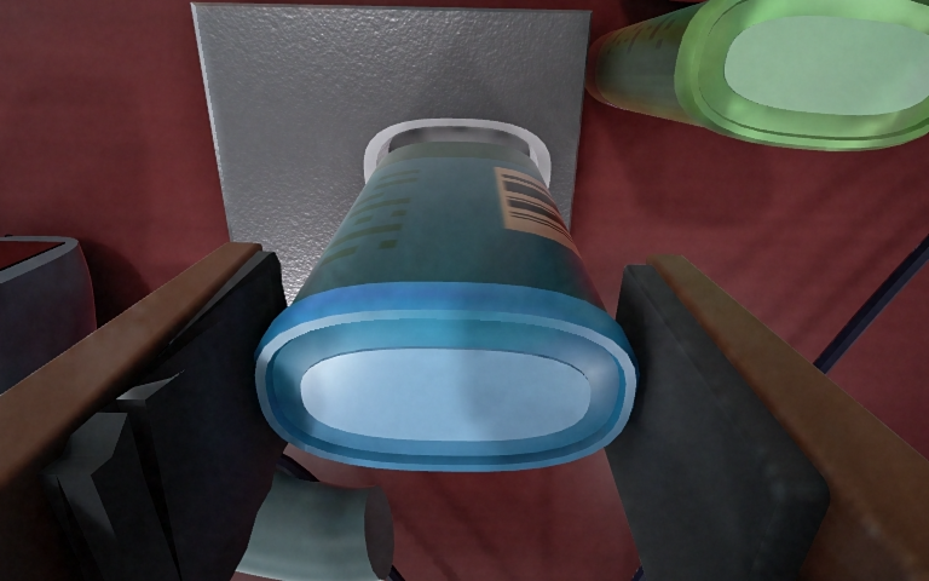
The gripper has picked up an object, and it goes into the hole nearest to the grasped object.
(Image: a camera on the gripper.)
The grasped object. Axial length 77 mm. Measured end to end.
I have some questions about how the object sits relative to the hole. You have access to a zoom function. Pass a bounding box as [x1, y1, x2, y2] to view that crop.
[210, 70, 650, 510]
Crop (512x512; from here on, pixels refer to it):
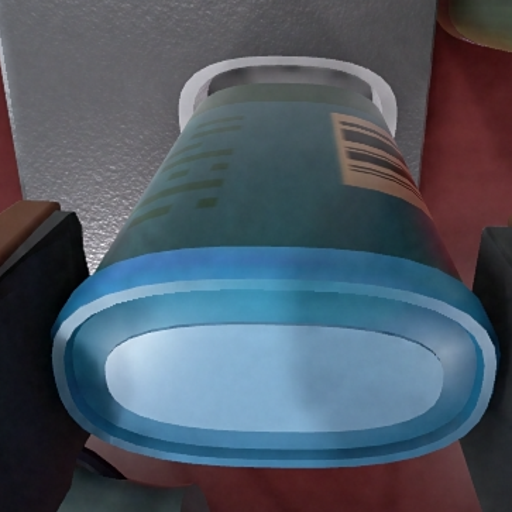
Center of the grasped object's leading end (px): [288, 135]
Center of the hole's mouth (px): [287, 119]
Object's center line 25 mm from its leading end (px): [286, 178]
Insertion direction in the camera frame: [0.02, -0.39, 0.92]
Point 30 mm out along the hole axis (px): [282, 152]
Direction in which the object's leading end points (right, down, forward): [0.00, -0.46, 0.89]
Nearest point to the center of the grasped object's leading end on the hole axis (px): [286, 127]
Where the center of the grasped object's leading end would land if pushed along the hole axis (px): [289, 127]
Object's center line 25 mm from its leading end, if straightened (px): [284, 167]
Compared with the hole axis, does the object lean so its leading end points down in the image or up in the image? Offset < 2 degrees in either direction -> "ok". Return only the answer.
Up
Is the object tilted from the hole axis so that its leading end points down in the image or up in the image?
Up
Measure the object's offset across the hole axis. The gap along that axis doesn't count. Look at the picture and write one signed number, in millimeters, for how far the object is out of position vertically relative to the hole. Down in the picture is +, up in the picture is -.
+1.8 mm
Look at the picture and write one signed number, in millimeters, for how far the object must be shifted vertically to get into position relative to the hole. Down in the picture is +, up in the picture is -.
-1.8 mm
